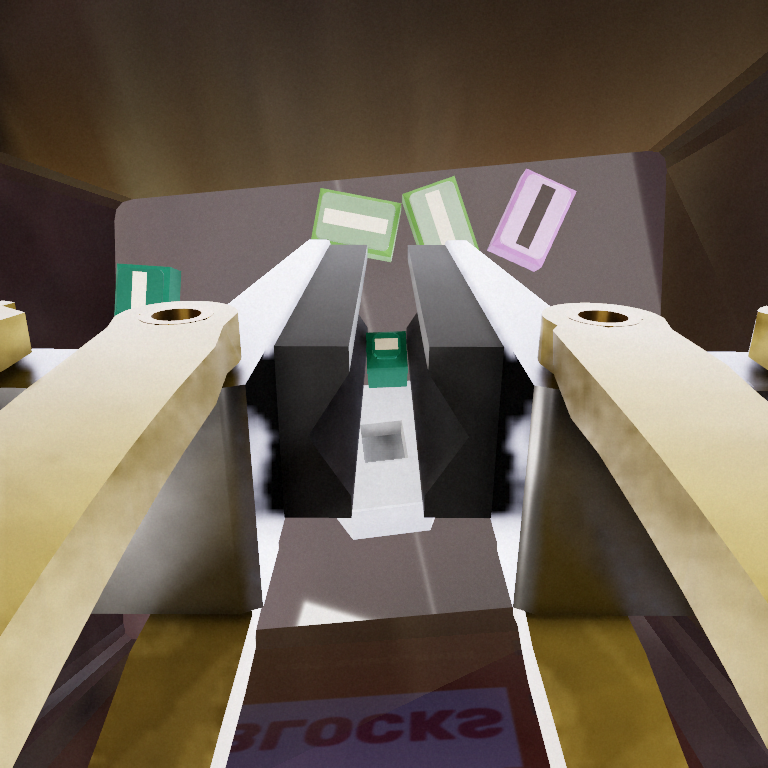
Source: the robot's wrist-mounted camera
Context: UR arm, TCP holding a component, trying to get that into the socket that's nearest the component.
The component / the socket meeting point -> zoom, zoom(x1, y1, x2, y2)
zoom(240, 300, 470, 530)
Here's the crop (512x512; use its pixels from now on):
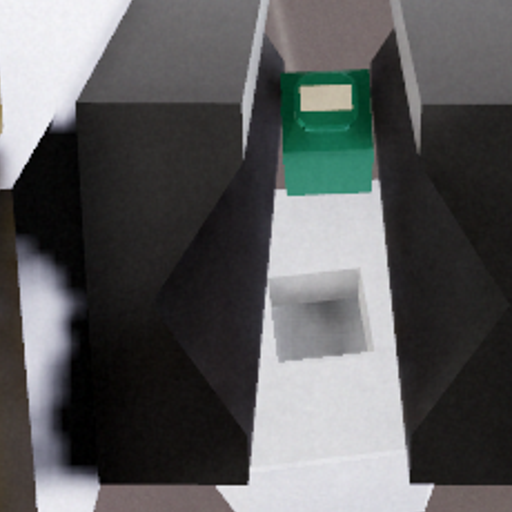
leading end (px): (327, 156)
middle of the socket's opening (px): (320, 314)
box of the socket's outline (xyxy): [267, 267, 374, 362]
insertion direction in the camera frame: [-0.01, 0.55, 0.83]
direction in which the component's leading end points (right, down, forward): [0.01, 0.40, 0.92]
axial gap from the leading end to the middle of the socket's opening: 34.1 mm
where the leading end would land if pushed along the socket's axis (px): (322, 327)
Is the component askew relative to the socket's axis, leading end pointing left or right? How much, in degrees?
right, 1°
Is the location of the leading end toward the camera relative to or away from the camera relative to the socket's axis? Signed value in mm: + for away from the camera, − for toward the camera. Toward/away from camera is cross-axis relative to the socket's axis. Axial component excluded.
-1.7
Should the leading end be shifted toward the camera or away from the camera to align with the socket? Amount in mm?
away, 1.7 mm
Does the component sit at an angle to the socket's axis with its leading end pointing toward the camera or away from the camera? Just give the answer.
away
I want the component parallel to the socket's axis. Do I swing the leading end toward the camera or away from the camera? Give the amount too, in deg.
toward, 10°
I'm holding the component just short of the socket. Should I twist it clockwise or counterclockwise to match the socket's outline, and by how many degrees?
Counterclockwise, 5 degrees.
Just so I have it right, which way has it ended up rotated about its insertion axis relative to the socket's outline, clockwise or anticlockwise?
Clockwise
